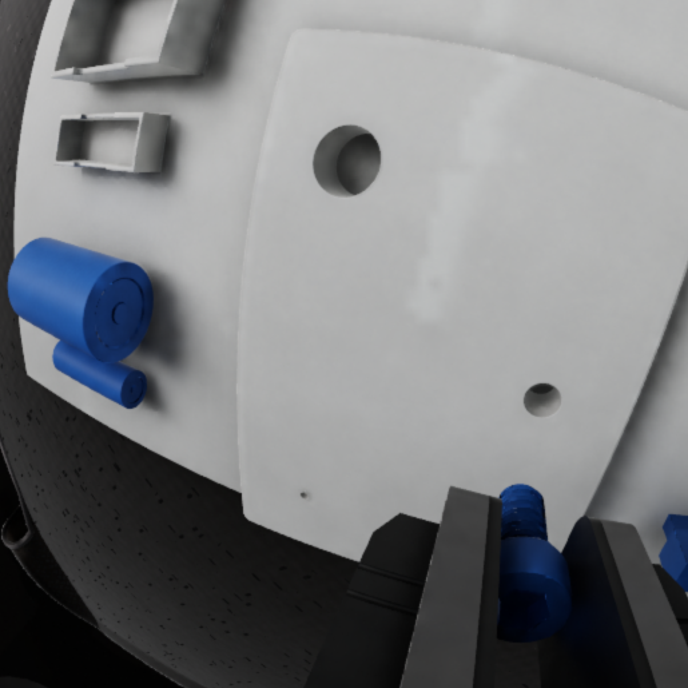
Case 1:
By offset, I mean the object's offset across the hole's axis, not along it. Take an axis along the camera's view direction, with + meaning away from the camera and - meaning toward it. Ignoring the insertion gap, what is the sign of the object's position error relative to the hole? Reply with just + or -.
+
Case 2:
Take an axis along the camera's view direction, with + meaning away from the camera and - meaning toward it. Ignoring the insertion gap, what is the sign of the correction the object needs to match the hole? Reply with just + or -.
-
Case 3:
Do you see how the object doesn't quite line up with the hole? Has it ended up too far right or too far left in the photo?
It's ended up too far left.
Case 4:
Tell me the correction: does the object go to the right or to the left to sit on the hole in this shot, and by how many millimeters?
To the right, 5.0 millimeters
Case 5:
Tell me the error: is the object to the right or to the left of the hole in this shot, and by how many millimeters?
To the left, 5.0 millimeters
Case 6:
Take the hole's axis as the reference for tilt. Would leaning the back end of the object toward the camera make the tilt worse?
Yes
